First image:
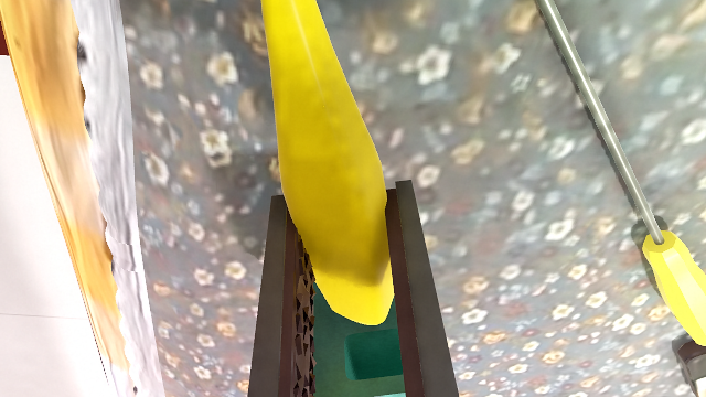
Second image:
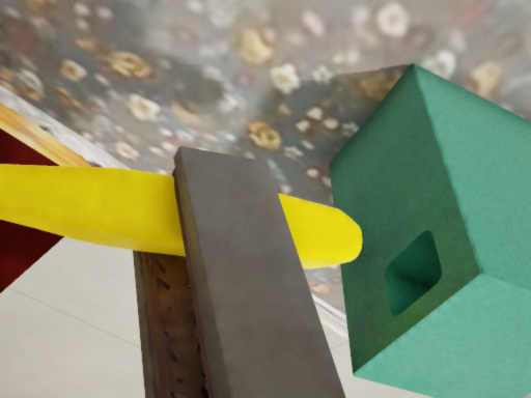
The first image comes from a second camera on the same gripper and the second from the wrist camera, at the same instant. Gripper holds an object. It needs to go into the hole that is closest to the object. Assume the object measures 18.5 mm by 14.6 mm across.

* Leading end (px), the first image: [364, 307]
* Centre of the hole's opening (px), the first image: [376, 353]
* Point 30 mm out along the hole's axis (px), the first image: [364, 292]
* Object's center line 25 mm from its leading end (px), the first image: [354, 266]
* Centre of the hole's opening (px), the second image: [411, 273]
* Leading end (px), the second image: [345, 242]
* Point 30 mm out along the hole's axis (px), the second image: [309, 238]
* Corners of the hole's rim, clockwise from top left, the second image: [383, 269], [429, 225], [444, 277], [392, 320]
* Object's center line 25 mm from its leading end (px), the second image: [258, 229]
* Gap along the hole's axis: 18.6 mm
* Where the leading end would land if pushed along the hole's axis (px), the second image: [405, 264]
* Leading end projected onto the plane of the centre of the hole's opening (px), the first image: [372, 343]
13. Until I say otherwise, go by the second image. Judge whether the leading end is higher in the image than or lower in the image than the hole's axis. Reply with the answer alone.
Higher
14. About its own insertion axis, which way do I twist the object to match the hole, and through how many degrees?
Counterclockwise, through 26 degrees.
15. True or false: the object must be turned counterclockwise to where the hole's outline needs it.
True
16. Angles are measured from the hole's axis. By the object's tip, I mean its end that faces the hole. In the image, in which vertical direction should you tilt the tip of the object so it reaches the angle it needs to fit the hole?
Down
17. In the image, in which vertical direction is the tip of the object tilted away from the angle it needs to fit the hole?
Up
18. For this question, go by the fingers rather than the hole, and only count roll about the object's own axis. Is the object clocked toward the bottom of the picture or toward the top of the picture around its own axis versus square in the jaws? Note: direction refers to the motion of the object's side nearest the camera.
Down
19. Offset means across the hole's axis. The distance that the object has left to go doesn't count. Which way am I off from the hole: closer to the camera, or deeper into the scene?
Deeper into the scene.
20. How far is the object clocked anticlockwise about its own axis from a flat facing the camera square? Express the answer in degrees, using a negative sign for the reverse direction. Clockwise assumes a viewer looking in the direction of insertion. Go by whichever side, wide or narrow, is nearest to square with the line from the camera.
15
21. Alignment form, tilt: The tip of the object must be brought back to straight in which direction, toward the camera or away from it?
The tip must be brought back 9° toward the camera.
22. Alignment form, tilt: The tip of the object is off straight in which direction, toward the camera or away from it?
The tip is off straight by 9° away from the camera.
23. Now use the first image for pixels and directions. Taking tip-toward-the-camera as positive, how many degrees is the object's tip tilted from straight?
-13 degrees
